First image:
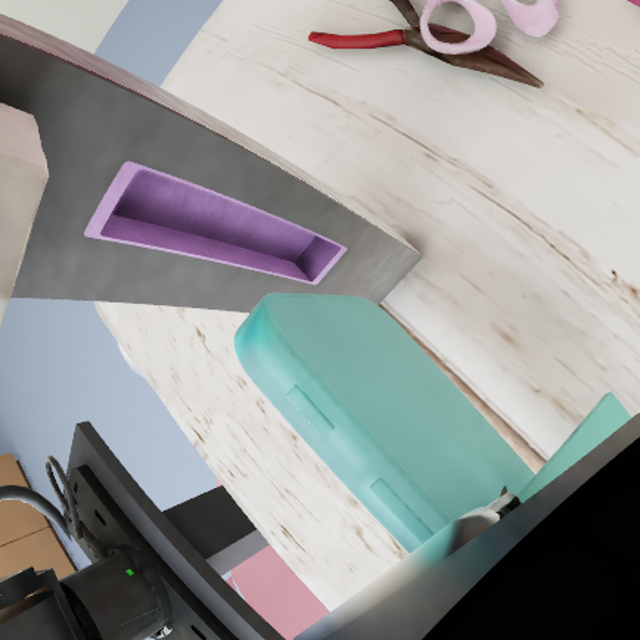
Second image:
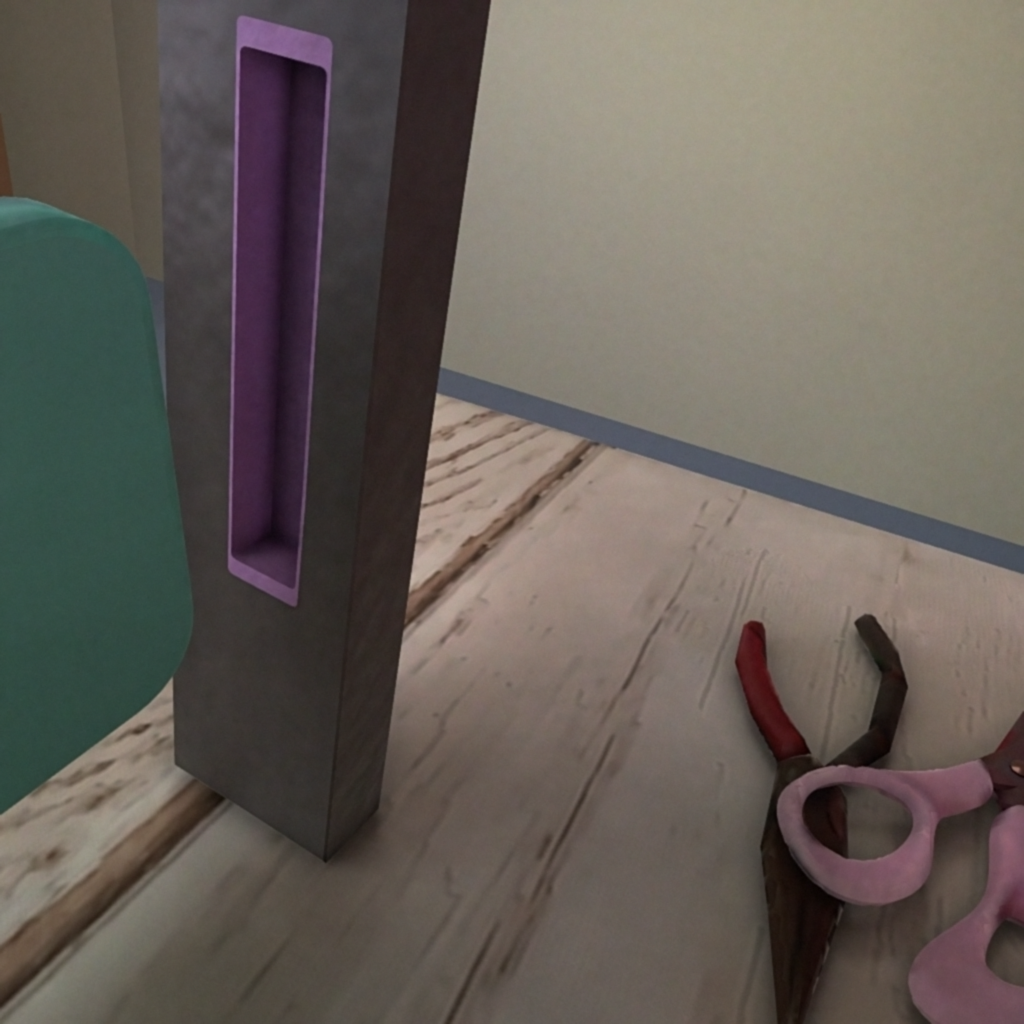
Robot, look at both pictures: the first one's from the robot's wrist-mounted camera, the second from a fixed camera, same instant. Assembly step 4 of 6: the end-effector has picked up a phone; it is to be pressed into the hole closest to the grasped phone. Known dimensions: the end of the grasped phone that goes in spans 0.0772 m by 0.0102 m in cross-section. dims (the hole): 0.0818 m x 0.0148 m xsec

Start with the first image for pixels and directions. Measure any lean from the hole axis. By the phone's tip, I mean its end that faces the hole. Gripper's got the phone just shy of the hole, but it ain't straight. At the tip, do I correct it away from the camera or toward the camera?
Away

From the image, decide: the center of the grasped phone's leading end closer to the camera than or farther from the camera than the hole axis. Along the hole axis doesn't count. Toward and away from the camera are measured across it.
Farther

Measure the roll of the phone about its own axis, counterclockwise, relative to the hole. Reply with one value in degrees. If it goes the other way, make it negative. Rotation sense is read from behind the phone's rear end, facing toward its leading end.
0

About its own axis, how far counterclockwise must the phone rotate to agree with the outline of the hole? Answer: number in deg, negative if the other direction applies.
0
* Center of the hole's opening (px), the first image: [249, 239]
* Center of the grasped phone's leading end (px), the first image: [313, 307]
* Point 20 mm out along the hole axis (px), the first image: [298, 292]
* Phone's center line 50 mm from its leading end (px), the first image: [449, 456]
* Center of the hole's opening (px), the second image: [271, 353]
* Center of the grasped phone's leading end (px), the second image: [153, 459]
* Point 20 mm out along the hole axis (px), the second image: [168, 390]
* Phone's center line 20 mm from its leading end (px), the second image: [25, 526]
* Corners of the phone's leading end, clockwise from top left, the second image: [91, 230], [148, 254], [200, 636], [156, 608]
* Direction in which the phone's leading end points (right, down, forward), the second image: [0.54, -0.46, 0.70]
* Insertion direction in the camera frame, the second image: [0.49, -0.38, 0.79]
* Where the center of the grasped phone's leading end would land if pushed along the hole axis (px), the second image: [250, 418]
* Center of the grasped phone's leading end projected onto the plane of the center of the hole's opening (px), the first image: [268, 259]
